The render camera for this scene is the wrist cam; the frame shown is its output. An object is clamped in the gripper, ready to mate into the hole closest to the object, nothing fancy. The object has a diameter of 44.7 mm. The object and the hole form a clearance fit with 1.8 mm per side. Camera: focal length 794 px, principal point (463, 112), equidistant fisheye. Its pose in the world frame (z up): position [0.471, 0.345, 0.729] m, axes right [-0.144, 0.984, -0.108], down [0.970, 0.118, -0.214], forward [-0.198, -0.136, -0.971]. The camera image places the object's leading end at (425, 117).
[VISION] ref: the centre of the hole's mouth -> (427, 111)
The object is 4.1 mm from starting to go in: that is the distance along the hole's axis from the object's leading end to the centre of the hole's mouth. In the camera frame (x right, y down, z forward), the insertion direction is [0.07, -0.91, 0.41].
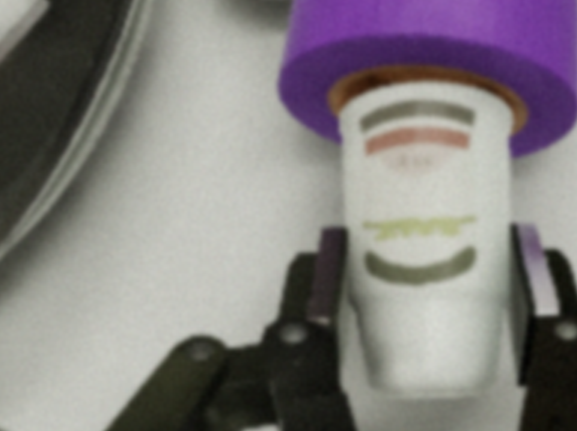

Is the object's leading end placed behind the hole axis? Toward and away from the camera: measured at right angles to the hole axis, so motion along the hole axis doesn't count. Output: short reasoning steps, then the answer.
Leading end at (425, 117), hole at (427, 111)
Gap along the axis ≈ 4.1 mm
Pushed straight in, it lands at (427, 103)
Its miss has a component of 7.8 px toward the viewer
Scale that way ≈ 1.57 px/mm
Offset = 7.8 / 1.57 = 5.0 mm
Answer: No

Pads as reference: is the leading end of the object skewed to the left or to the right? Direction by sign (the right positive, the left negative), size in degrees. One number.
-1

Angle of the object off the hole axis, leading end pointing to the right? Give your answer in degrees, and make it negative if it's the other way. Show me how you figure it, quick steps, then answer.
Leading end at (425, 117)
50 mm back along its center line: (429, 310)
If it were straight, that would be at (408, 309)
The difference has a component of 21.2 px to the right
At about 4.21 px/mm, that's 21.2 / 4.21 = 5.0 mm
Its back end leans asin(5.0 / 50) = 6° that way, so its leading end points to the left
Answer: -6

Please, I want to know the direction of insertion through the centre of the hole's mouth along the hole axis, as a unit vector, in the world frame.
[-0.97, -0.10, -0.21]

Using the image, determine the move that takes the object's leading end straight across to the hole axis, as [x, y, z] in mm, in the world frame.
[1.1, -0.5, -4.8]

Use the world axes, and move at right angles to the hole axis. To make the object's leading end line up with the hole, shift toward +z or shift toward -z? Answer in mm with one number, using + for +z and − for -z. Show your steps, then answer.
Move to the right ≈ 0.3 mm, along [-0.06, 0.98, -0.17]
Move away from the viewer ≈ 5.0 mm, along [0.22, -0.16, -0.96]
z: 0.3 × -0.17 + 5.0 × -0.96 = -4.9 mm
Answer: -4.9
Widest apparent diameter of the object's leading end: 173 px
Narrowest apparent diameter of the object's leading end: 69 px
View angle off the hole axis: 66 degrees
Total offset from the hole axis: 5.0 mm
